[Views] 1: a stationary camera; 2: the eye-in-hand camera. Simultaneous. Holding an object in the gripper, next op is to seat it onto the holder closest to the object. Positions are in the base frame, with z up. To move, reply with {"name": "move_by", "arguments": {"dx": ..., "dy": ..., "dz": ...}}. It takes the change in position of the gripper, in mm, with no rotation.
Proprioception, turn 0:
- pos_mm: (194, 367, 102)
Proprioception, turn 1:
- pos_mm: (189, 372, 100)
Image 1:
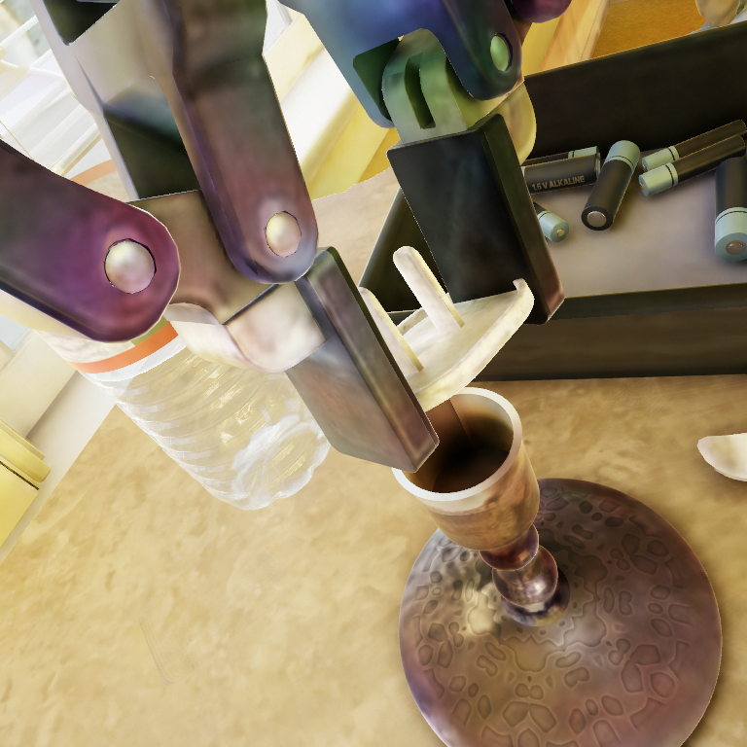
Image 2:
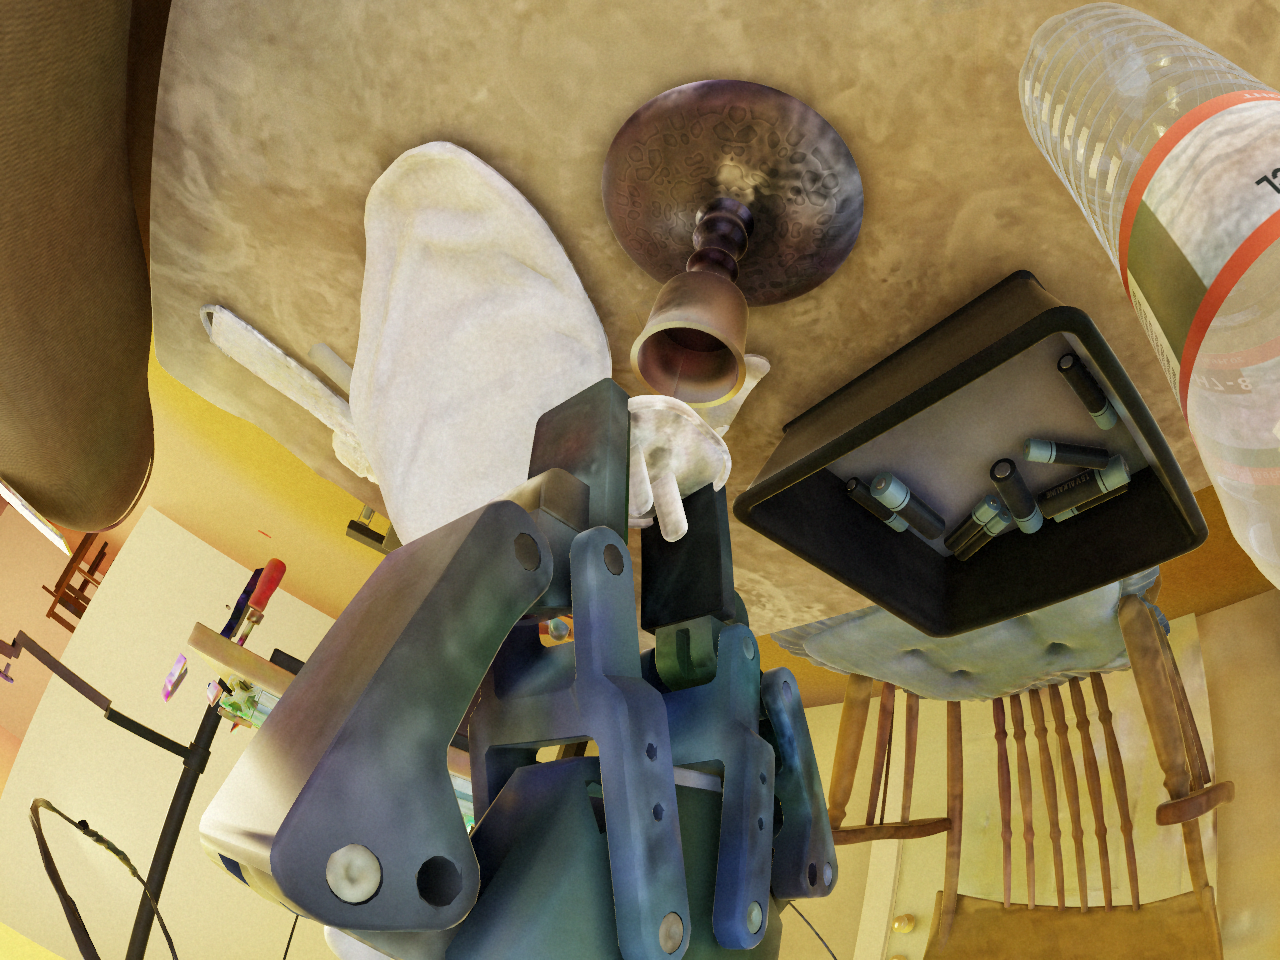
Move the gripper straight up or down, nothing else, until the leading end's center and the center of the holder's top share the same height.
{"name": "move_by", "arguments": {"dx": 0, "dy": 0, "dz": -28}}
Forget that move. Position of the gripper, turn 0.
(194, 367, 102)
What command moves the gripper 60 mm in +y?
{"name": "move_by", "arguments": {"dx": 0, "dy": 60, "dz": 0}}
